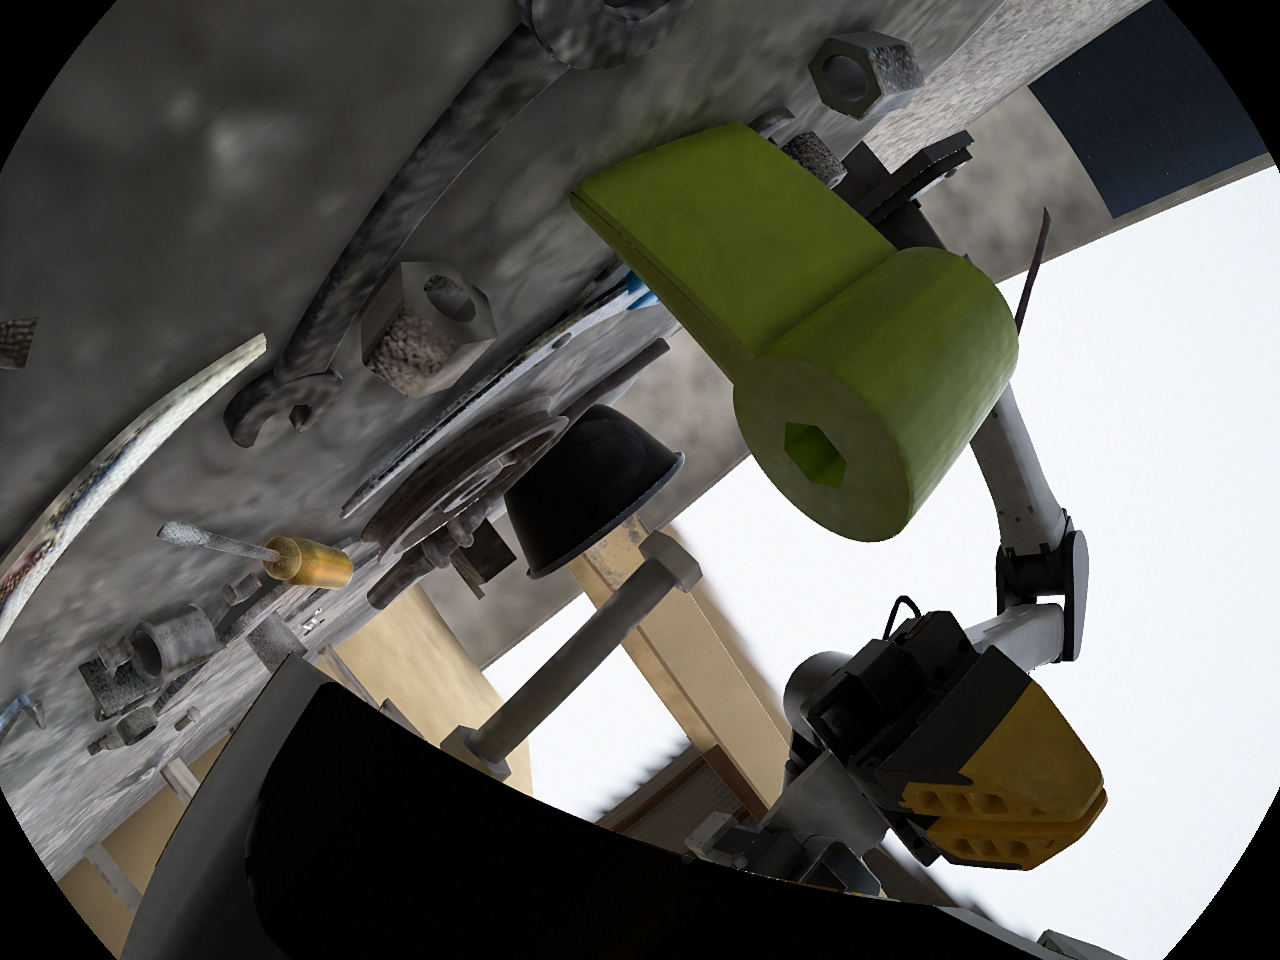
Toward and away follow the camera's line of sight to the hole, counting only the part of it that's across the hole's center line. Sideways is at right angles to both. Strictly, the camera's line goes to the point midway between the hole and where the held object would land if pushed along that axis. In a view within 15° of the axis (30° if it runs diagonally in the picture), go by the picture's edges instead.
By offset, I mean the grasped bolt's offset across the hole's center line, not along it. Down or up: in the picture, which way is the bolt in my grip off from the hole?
up
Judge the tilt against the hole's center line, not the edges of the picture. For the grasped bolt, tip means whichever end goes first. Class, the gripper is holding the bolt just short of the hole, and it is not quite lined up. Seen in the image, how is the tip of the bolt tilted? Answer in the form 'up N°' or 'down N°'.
up 7°
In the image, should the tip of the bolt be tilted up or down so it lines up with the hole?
down
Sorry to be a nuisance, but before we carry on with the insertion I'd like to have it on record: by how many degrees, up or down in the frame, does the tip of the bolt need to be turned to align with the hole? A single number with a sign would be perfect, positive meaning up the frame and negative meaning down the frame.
-7°
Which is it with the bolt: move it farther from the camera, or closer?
Move it closer to the camera, 2.3 mm.
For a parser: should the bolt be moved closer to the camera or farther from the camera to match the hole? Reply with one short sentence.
It should be moved closer to the camera.
